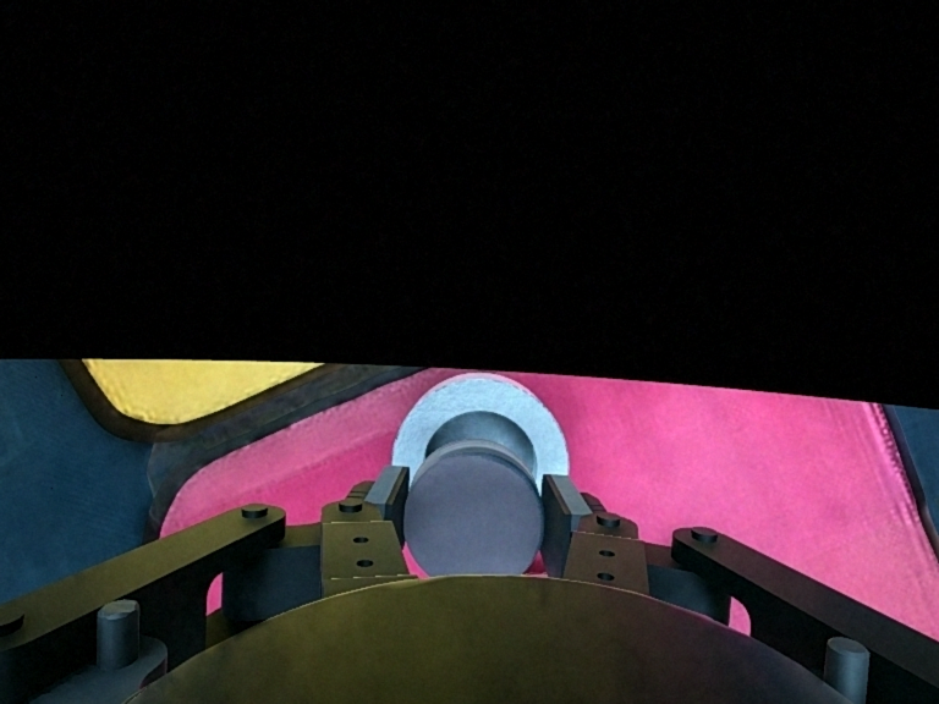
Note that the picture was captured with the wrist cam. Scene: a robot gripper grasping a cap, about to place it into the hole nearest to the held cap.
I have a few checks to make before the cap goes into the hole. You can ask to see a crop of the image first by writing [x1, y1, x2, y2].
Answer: [360, 390, 640, 670]
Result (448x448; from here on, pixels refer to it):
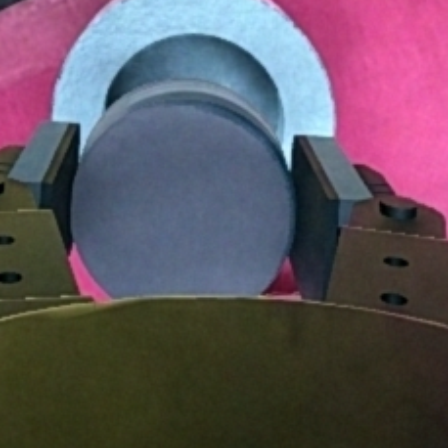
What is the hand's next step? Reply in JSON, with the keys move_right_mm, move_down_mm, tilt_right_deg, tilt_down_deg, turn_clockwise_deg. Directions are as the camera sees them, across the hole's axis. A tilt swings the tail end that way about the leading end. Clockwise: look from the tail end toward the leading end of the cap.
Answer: {"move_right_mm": 2.3, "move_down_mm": -3.1, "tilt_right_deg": 0, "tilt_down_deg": 0, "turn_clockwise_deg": 0}
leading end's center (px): (182, 180)
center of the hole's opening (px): (192, 124)
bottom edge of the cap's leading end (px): (182, 282)
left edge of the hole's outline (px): (100, 124)
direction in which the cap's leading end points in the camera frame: [0.00, -0.05, 1.00]
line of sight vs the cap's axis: 17°
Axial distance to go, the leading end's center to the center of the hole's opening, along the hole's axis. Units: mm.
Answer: Hard to tell from nearly end-on: about 14 to 36 mm. A look from the side would settle it.
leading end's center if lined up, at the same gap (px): (194, 163)
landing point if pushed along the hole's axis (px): (182, 138)
